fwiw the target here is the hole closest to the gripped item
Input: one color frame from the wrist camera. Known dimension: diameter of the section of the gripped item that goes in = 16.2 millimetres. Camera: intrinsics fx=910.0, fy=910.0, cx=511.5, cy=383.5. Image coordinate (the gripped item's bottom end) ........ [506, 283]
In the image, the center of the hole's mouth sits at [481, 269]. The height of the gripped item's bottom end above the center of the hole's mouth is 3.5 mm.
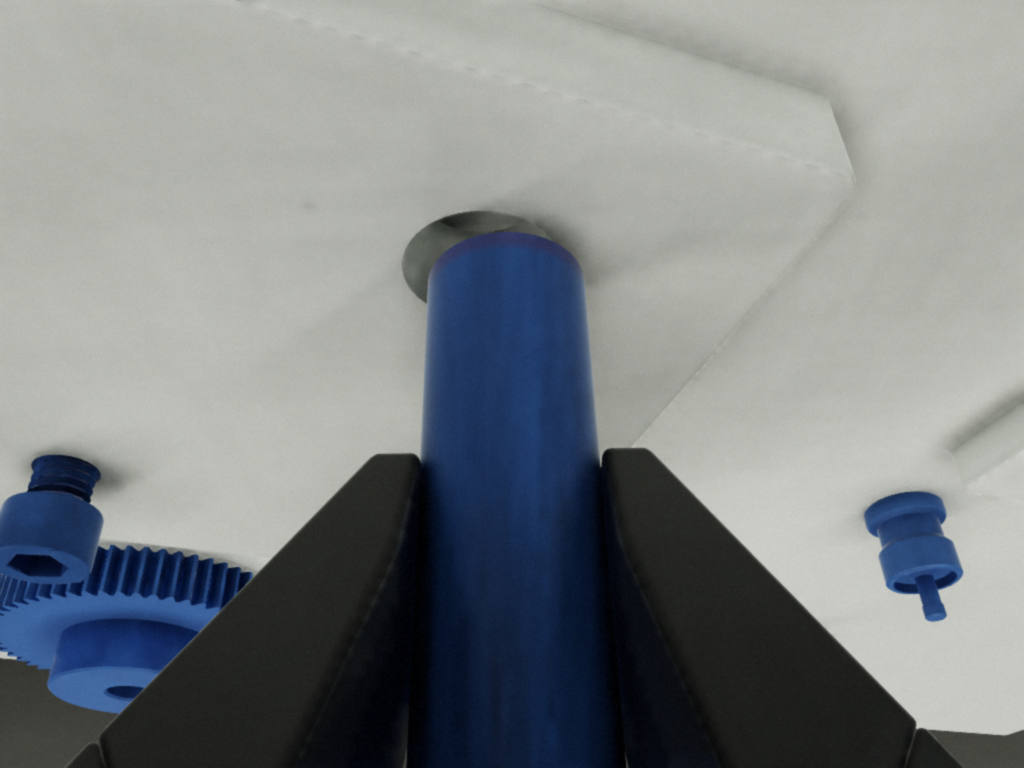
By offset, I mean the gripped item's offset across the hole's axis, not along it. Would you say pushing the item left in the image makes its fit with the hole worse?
No
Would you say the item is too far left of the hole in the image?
No
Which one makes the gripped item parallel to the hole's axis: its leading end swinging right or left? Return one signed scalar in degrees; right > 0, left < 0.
0
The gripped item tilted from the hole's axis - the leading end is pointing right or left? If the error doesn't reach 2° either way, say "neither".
neither
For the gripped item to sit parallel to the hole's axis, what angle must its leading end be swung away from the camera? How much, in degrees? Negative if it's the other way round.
0
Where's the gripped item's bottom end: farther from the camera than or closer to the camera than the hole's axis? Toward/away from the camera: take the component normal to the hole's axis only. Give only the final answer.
Closer
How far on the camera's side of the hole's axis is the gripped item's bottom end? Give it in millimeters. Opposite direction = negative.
1.7
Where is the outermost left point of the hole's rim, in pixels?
[402, 270]
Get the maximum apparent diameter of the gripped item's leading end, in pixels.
156 px
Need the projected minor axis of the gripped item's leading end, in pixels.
102 px
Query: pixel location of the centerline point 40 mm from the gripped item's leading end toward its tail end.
[515, 668]
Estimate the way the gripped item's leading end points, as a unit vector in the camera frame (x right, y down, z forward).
[-0.02, -0.82, 0.57]
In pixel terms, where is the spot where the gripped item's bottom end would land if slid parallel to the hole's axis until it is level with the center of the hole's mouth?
[505, 257]
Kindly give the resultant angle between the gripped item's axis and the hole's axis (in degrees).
0°
